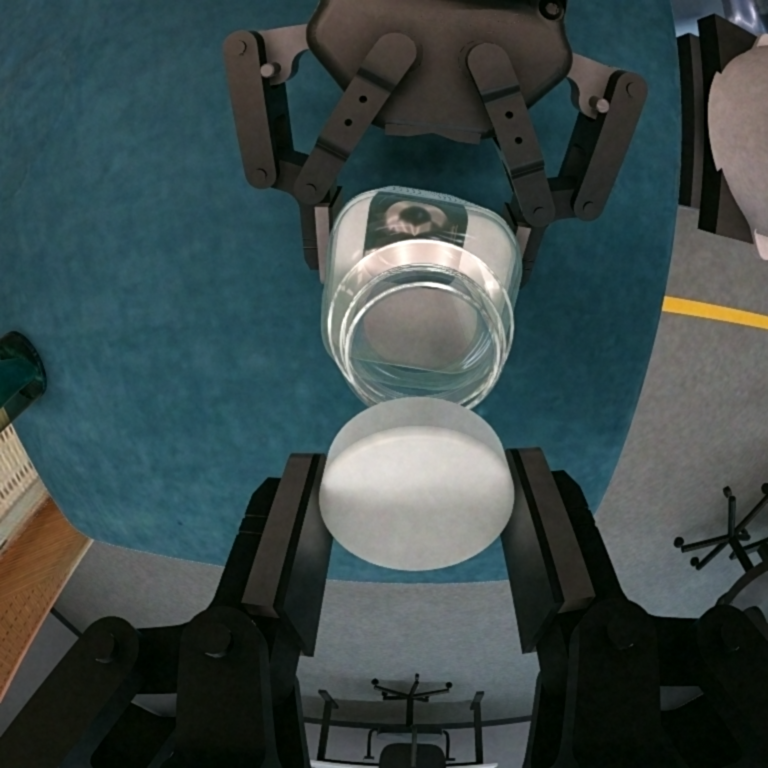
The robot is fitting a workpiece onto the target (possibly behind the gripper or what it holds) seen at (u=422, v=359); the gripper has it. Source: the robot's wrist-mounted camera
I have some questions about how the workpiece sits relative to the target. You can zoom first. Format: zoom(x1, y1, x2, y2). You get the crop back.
zoom(200, 220, 620, 640)
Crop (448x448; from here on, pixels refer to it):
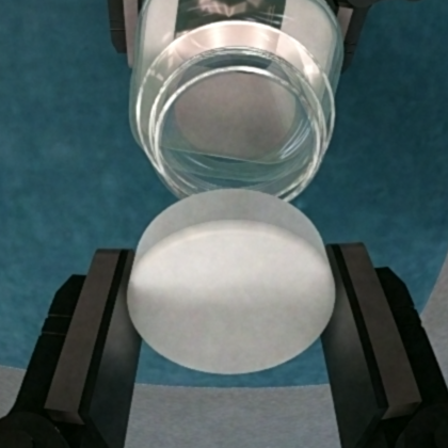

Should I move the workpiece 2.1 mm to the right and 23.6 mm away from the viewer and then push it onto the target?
No. That move goes the wrong way. Tilt the workpiece's rear end 4 degrees away from the viewer, pivoting on its leading end. Move the workpiece 2.1 mm to the right and 23.6 mm toward the viewer. Then slide it straight on.
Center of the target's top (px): [237, 148]
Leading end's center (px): [230, 273]
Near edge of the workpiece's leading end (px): [227, 188]
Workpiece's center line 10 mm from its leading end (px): [231, 307]
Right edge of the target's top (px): [322, 145]
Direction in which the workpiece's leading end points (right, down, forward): [0.05, -0.43, 0.90]
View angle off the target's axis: 26 degrees
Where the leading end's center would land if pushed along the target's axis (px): [230, 246]
